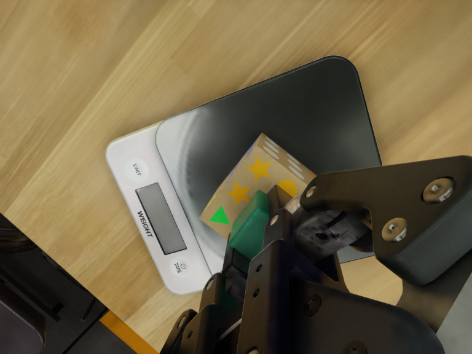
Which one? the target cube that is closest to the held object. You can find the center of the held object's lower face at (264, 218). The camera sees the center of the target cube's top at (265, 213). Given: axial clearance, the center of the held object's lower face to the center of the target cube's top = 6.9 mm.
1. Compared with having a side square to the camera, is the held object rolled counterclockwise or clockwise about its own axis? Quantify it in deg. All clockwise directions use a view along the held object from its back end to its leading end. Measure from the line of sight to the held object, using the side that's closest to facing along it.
clockwise, 35 degrees

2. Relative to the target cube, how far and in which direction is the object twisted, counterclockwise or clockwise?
It's twisted 4° counterclockwise.

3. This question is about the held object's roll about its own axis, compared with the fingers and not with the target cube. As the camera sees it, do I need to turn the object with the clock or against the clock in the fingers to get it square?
with

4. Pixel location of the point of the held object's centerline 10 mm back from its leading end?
(264, 227)

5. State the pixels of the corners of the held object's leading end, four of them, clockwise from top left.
(258, 187), (297, 213), (269, 247), (231, 223)

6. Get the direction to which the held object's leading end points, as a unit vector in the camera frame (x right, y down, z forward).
[0.09, -0.31, 0.95]

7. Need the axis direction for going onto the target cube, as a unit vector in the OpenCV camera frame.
[0.13, -0.27, 0.95]

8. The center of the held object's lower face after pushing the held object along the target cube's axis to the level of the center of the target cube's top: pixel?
(264, 213)

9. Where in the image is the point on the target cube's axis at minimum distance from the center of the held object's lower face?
(264, 218)
